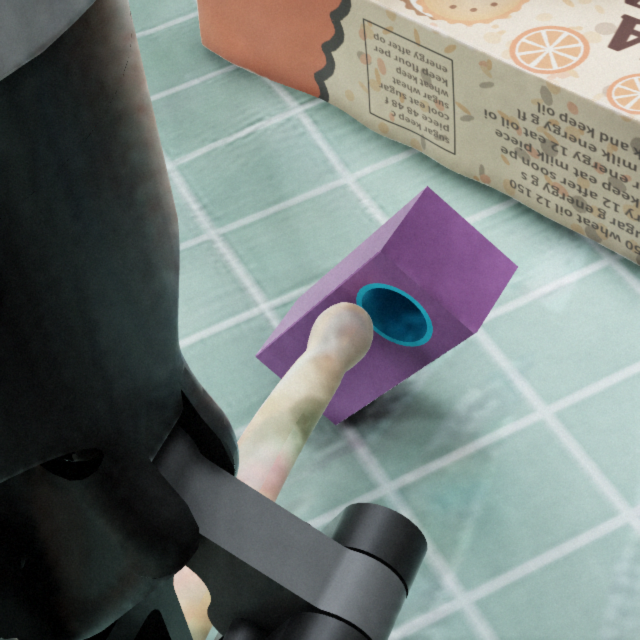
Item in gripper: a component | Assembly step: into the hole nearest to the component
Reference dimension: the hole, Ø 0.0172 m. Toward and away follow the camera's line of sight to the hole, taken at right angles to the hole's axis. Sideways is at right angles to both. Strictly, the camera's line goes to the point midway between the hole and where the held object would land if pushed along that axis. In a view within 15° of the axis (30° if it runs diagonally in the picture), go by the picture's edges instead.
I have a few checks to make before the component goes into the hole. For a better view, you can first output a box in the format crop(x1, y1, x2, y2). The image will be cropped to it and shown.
crop(240, 200, 550, 510)
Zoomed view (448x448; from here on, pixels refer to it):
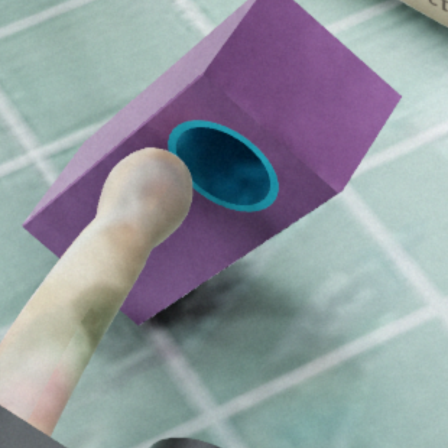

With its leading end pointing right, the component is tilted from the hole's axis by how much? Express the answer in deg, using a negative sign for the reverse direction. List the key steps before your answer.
Leading end at (167, 160)
30 mm back along its center line: (95, 290)
If it were straight, that would be at (76, 288)
The difference has a component of 16.7 px right
At about 6.42 px/mm, that's 16.7 / 6.42 = 2.6 mm
Its rear end leans asin(2.6 / 30) = 5° that way, so its leading end points left
Answer: -5

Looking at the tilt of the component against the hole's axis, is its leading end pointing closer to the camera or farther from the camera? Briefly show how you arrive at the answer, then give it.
If it were straight, the component would be seen about 55° from end-on
It's seen about 50° from end-on
Its rear end leans 55 - 50 = 5° closer to the camera, so its leading end points farther from the camera
Answer: farther

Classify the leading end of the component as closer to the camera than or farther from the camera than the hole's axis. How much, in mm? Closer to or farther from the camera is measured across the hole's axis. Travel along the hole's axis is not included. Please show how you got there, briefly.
Leading end at (167, 160), hole at (222, 166)
Gap along the axis ≈ 2.1 mm
Pushed straight in, it lands at (174, 152)
Its miss has a component of 16.0 px farther from the camera
Scale that way ≈ 3.54 px/mm
Offset = 16.0 / 3.54 = 4.5 mm
Answer: farther, 4.5 mm

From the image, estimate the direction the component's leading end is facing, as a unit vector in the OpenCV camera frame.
[0.39, -0.68, 0.62]

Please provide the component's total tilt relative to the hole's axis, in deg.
7°
